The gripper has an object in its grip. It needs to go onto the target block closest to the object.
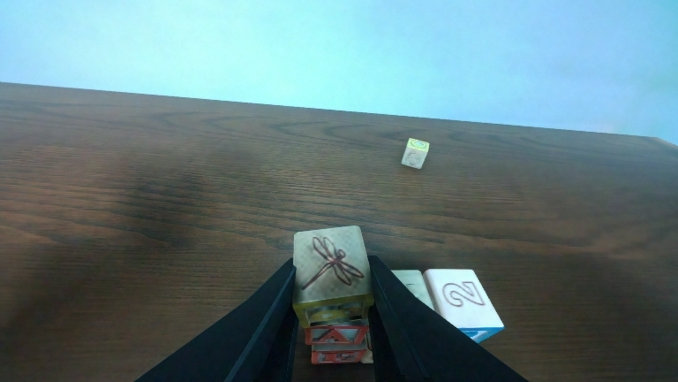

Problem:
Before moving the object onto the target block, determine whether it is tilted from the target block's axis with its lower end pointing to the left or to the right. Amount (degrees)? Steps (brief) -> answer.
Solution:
Lower end at (333, 289)
20 mm back along its center line: (331, 270)
If it were straight, that would be at (336, 268)
The difference has a component of 4.5 px to the left
At about 2.34 px/mm, that's 4.5 / 2.34 = 1.9 mm
Its back end leans asin(1.9 / 20) = 5° that way, so its lower end points to the right
Answer: right, 5 degrees

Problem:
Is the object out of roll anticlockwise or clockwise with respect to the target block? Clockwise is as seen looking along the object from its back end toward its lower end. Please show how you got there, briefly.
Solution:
Across its lower end, its midline runs from (302, 293) to (362, 285)
Matched to the target block, that would run from (303, 290) to (362, 288)
So it's rolled about 6° anticlockwise
Answer: anticlockwise

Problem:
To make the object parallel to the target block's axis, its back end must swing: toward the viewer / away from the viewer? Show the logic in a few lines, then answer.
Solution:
If it were straight, the object would be seen about 25° from end-on
It's seen about 22° from end-on
Its back end leans 25 - 22 = 3° toward the viewer, so its lower end points away from the viewer
Answer: away

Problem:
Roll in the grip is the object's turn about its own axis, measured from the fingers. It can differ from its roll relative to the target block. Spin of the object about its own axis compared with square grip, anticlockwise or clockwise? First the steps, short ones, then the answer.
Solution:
Across its lower end, its midline runs from (302, 293) to (362, 285)
Square in the fingers, that would run from (303, 290) to (362, 288)
So it's rolled about 7° anticlockwise
Answer: anticlockwise

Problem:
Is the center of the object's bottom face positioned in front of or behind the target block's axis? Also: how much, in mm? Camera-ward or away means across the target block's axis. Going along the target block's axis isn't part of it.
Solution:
in front, 0.5 mm

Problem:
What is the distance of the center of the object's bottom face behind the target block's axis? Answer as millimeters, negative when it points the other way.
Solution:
-0.5
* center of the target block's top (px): (337, 292)
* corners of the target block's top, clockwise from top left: (310, 263), (362, 265), (369, 326), (305, 326)
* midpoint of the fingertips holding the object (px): (333, 266)
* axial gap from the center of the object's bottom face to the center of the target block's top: 3.2 mm
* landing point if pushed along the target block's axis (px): (332, 292)
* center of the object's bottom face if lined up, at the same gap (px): (337, 289)
